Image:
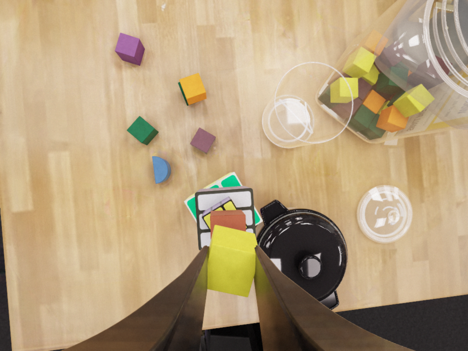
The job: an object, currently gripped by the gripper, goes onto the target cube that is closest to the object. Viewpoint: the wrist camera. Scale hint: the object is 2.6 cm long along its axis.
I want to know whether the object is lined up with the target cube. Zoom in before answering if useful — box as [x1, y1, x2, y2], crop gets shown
[170, 190, 270, 290]
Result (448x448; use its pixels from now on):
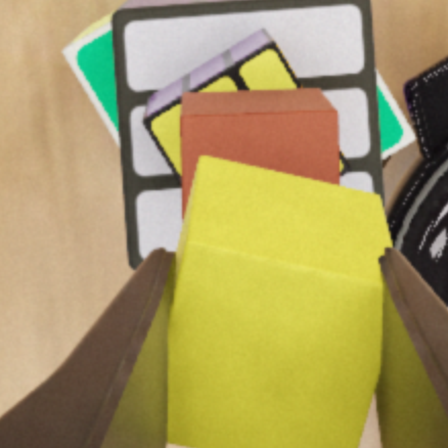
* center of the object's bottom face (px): (269, 257)
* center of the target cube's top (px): (261, 192)
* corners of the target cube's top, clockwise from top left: (178, 115), (339, 109), (343, 269), (183, 277)
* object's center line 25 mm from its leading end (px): (269, 362)
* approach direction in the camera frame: [-0.09, 0.00, 1.00]
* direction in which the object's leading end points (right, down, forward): [-0.02, -0.19, 0.98]
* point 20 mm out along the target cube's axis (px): (270, 227)
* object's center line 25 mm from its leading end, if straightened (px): (284, 323)
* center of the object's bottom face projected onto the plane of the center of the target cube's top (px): (259, 214)
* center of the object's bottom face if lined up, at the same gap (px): (271, 232)
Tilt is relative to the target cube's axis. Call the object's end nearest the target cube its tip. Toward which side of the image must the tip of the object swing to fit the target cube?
Left
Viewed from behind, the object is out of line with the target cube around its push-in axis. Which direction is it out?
Clockwise
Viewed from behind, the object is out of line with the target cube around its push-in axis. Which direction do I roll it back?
Counterclockwise
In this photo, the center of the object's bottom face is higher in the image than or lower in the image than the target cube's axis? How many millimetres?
lower, 3 mm
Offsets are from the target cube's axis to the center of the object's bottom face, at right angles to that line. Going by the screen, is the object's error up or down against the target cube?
The error is down on the screen.
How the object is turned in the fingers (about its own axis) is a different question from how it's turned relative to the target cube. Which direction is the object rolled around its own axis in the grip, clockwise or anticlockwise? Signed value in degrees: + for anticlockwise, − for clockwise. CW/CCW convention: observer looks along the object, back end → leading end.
-13.2
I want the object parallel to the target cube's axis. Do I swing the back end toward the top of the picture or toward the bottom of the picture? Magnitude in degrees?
up, 10.8°
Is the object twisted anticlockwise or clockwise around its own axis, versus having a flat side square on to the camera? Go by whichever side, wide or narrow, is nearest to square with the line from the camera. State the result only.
clockwise
